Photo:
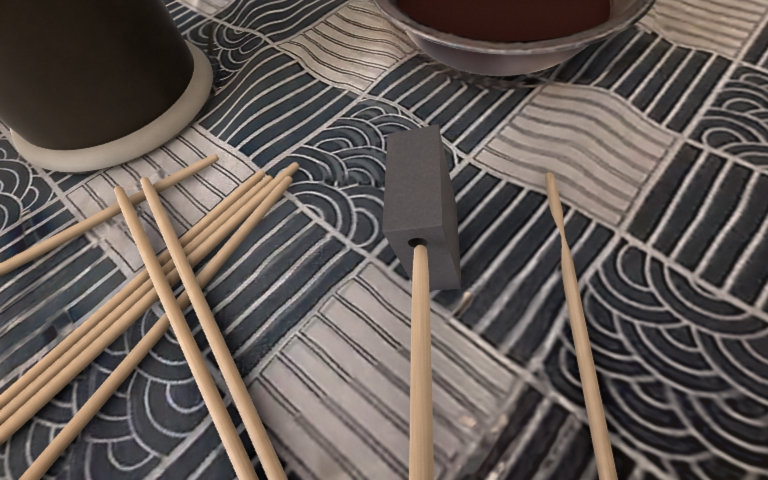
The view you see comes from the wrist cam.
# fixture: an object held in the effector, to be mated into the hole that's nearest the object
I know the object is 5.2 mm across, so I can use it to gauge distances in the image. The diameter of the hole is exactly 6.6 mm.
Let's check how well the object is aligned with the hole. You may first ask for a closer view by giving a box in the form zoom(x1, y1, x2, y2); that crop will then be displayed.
zoom(360, 200, 480, 320)
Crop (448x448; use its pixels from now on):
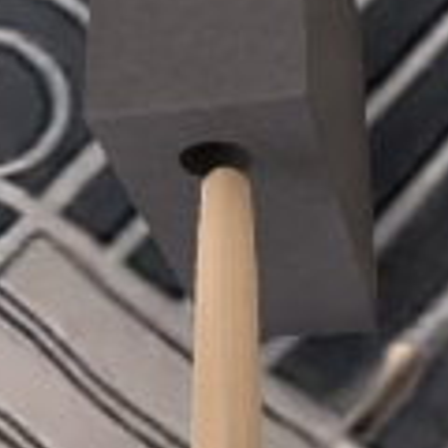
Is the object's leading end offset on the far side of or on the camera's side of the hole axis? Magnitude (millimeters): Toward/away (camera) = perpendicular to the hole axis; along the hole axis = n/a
Camera's side, 2.0 mm
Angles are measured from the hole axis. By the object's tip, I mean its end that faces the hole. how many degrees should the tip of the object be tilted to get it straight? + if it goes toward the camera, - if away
+11°
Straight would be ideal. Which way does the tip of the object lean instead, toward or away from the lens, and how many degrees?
Away from the lens, 11°
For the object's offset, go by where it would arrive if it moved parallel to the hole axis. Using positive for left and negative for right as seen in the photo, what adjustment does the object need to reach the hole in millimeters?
+0.9 mm
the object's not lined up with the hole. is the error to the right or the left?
to the right
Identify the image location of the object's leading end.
x=225, y=178
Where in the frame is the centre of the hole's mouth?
x=215, y=160
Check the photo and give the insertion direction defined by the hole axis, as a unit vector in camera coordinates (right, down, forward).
[0.04, -0.87, 0.49]
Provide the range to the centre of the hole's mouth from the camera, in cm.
11.9 cm
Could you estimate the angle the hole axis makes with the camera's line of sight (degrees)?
61°
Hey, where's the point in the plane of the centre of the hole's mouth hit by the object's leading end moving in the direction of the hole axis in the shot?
x=225, y=148
